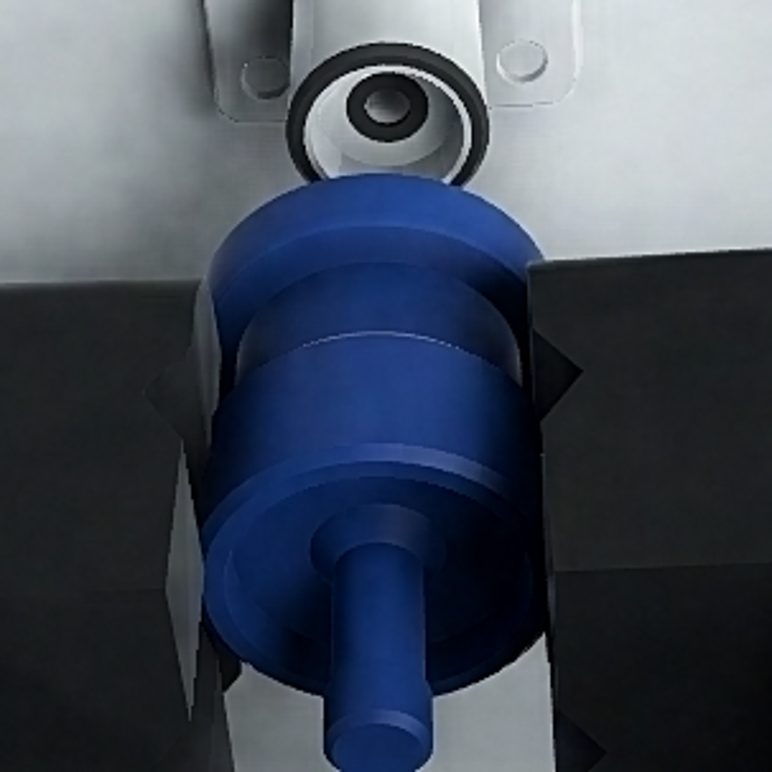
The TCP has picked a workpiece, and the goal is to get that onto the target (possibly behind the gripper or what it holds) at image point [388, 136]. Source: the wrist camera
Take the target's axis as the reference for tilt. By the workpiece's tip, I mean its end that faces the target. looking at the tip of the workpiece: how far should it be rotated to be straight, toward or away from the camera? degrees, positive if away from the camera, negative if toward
+5°
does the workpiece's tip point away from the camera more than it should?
no
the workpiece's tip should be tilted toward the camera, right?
no
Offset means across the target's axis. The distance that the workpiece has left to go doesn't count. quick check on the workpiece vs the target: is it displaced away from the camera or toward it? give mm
away from the camera, 6 mm
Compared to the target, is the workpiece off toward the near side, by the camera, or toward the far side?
Toward the far side, 6 mm.
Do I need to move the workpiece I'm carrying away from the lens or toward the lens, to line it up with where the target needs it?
I need to move it toward the lens.
